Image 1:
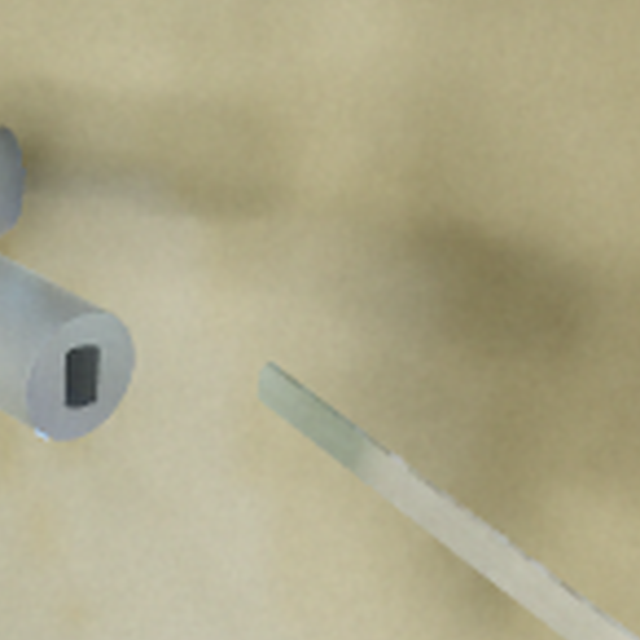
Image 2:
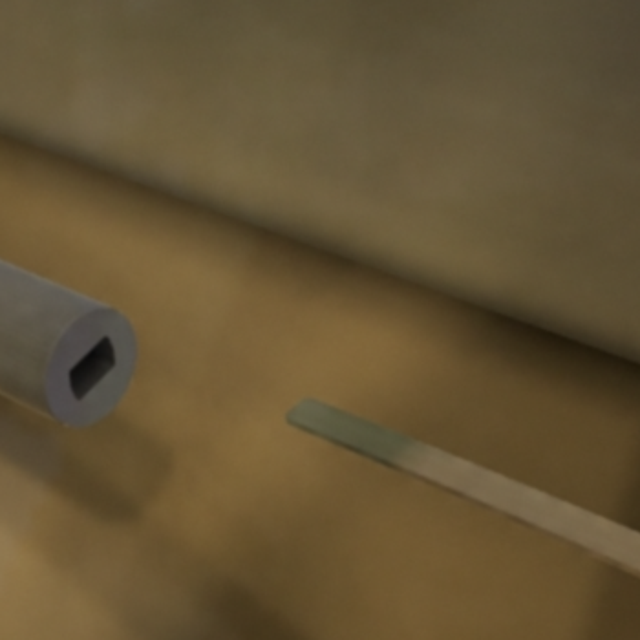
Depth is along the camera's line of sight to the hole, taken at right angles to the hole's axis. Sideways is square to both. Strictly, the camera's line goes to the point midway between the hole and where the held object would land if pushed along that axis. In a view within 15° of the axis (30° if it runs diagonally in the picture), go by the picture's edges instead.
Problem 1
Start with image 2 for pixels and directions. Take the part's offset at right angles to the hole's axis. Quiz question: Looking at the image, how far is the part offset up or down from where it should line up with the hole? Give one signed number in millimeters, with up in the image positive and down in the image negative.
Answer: +5.8 mm
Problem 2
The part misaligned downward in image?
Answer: No
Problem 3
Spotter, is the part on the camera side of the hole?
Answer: No
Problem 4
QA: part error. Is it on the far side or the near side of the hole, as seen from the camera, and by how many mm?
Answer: Far side, 8.0 mm
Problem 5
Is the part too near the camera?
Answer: No
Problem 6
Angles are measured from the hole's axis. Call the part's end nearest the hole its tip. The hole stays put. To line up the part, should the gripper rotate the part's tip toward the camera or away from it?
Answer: Rotate the tip 7° toward the camera.
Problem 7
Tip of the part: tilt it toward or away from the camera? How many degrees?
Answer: Toward, 7°
